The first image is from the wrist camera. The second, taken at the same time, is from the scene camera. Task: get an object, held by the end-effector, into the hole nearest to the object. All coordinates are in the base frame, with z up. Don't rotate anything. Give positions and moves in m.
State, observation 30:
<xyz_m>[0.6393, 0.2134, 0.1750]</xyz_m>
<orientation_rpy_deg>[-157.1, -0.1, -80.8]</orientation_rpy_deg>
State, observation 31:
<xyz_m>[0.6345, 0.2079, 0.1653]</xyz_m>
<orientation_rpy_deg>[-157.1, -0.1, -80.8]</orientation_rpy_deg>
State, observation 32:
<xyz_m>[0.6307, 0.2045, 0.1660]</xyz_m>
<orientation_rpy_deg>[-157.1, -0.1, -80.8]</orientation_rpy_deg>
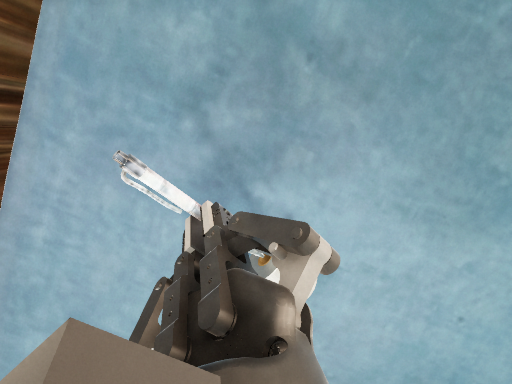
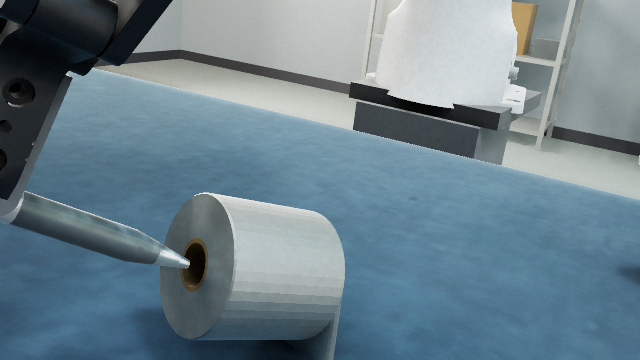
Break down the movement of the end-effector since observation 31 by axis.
[-0.0038, -0.0034, 0.0007]

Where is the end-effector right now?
[0.6307, 0.2045, 0.1660]
